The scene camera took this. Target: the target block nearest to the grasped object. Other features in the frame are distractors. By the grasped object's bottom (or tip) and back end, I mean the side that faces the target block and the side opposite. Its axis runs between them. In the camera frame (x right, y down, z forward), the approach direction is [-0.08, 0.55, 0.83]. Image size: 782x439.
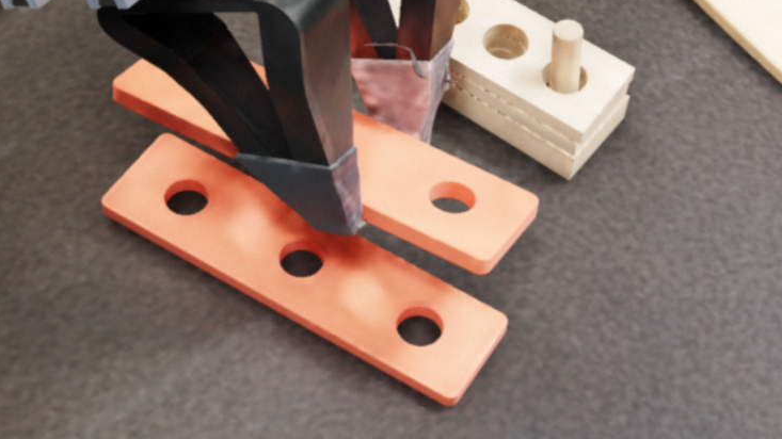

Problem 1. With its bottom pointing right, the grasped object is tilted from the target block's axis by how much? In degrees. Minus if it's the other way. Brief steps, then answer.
Bottom at [321, 157]
10 mm back along its center line: [324, 126]
If it were straight, that would be at [321, 132]
The difference has a component of 2.6 px right
At about 4.05 px/mm, that's 2.6 / 4.05 = 0.6 mm
Its back end leans asin(0.6 / 10) = 3° that way, so its bottom points left
Answer: -3
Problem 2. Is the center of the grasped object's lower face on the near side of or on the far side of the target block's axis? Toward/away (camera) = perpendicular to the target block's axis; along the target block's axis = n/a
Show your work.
Bottom at [321, 157], target block at [302, 259]
Gap along the axis ≈ 27.0 mm
Pushed straight on, it lands at [319, 217]
Its miss has a component of 41.5 px to the far side
Scale that way ≈ 3.14 px/mm
Offset = 41.5 / 3.14 = 13.2 mm
Answer: Far side
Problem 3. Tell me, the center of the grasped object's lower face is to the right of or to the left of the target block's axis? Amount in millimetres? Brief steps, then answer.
Bottom at [321, 157], target block at [302, 259]
Gap along the axis ≈ 27.0 mm
Pushed straight on, it lands at [319, 217]
Its miss has a component of 17.1 px right
Scale that way ≈ 3.8 px/mm
Offset = 17.1 / 3.8 = 4.5 mm
Answer: 4.5 mm right
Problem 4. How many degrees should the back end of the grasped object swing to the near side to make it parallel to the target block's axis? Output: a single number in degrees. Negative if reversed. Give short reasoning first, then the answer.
Bottom at [321, 157]
10 mm back along its center line: [324, 126]
If it were straight, that would be at [321, 132]
The difference has a component of 7.1 px to the far side
At about 3.2 px/mm, that's 7.1 / 3.2 = 2.2 mm
Its back end leans asin(2.2 / 10) = 13° that way, so its bottom points to the near side
Answer: 13
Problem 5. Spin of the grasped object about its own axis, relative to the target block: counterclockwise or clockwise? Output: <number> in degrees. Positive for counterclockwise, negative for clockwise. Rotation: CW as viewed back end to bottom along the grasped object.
0
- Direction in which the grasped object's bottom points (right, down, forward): [-0.13, 0.72, 0.69]
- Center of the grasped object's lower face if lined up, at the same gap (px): [302, 199]
